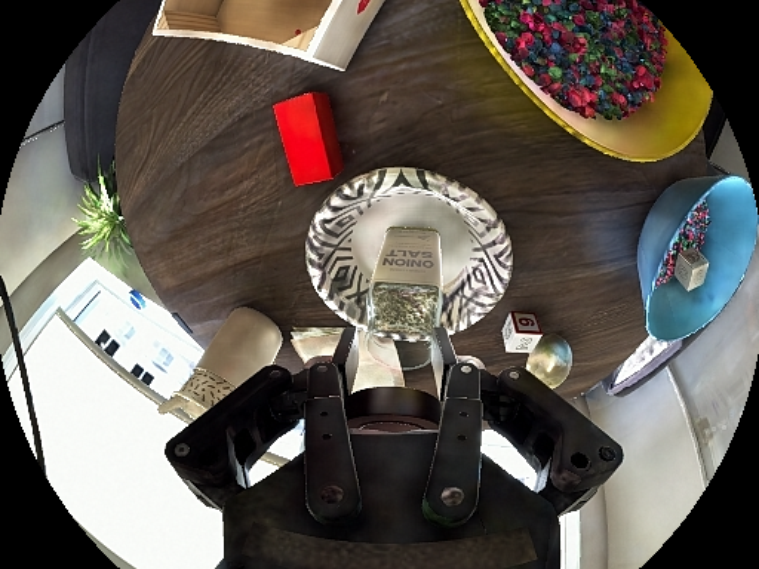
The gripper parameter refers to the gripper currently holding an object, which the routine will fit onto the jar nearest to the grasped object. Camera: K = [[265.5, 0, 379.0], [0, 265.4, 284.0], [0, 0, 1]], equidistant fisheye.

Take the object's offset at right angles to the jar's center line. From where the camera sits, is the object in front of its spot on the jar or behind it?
behind

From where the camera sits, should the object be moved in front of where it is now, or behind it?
in front

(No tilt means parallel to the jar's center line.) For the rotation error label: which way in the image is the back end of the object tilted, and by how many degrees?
Right, 5°

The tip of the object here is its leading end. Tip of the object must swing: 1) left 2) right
2
